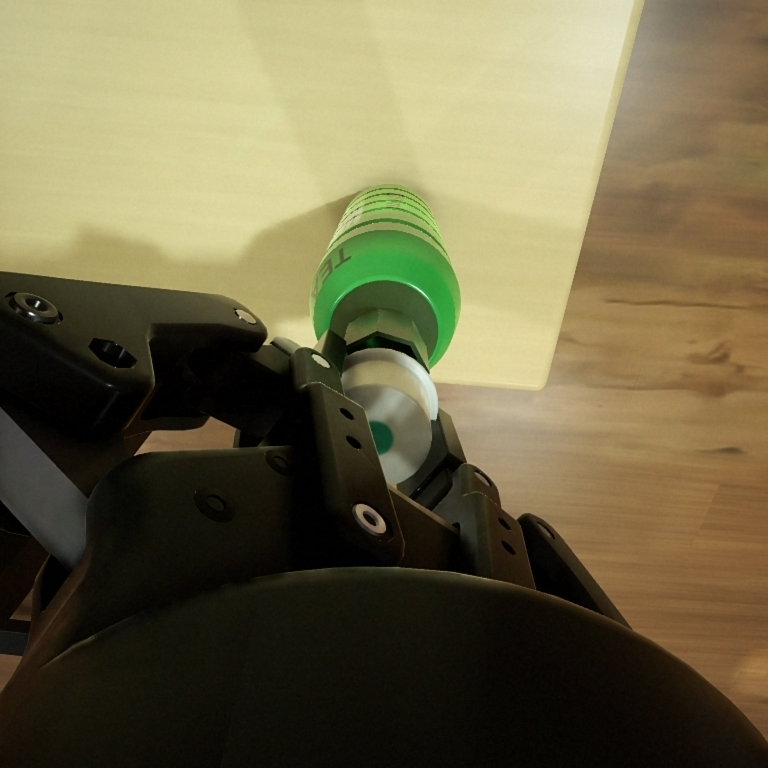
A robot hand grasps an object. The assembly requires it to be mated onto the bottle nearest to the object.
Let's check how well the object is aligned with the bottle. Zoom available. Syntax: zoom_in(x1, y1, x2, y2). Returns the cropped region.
zoom_in(240, 310, 460, 530)
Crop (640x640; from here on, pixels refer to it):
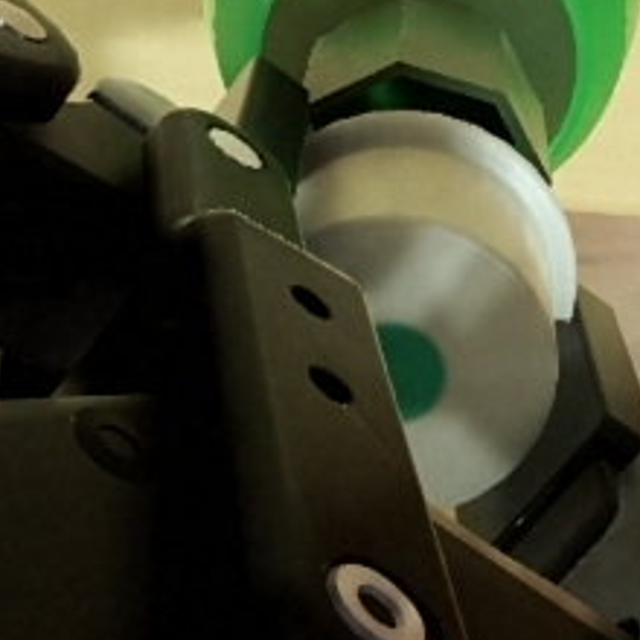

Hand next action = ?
Tilt the object's back end 7.4° away from the viewer, pivoting on its leading end. Shift the object 7.3 mm toward the viewer. Then slide it straight on.
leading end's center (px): x=402, y=275
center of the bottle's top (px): x=411, y=192
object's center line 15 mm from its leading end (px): x=394, y=335
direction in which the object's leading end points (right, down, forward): [0.04, -0.34, 0.94]
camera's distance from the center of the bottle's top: 16.1 cm
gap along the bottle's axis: 4.9 mm
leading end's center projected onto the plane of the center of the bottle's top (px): x=403, y=252
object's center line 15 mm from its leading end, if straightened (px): x=397, y=353
